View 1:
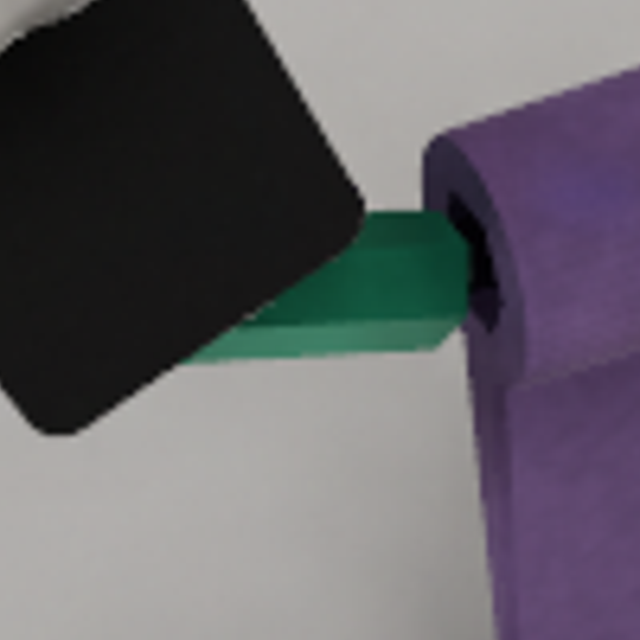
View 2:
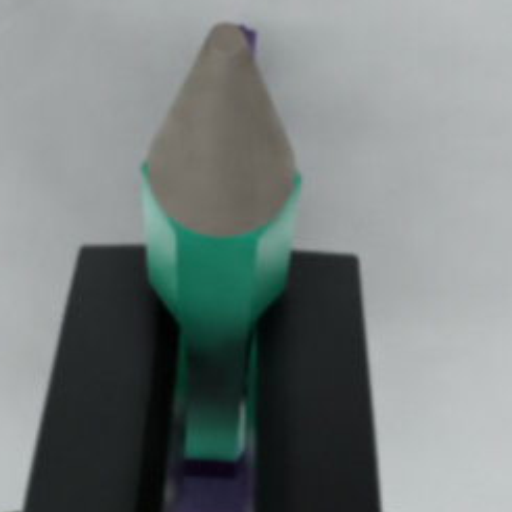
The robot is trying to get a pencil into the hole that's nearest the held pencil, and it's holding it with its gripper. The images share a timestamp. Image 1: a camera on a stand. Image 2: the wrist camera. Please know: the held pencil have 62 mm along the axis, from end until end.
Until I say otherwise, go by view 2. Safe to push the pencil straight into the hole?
No. Swing the pencil's tail end 19° away from the camera, pivoting on its leading end. Shift the pencil 0.5 mm towards the camera. Then push it straight in.
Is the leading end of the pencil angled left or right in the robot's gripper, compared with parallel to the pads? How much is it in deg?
0°
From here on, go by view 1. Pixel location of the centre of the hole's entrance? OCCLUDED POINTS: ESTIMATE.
(472, 263)
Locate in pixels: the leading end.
(444, 278)
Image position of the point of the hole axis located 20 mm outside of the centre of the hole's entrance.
(154, 369)
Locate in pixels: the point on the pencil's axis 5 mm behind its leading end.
(366, 282)
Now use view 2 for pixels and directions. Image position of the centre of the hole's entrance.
(209, 434)
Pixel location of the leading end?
(211, 416)
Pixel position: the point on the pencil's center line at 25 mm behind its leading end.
(215, 313)
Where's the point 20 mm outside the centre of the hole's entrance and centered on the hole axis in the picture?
(220, 276)
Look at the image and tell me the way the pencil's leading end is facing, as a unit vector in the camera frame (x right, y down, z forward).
[-0.08, 0.31, 0.95]
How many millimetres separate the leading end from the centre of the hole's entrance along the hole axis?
1.8 mm
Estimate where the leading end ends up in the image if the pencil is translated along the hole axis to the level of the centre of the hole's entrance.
(210, 429)
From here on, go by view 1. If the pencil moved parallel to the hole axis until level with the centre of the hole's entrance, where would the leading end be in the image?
(472, 269)
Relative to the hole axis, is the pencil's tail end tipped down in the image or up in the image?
up
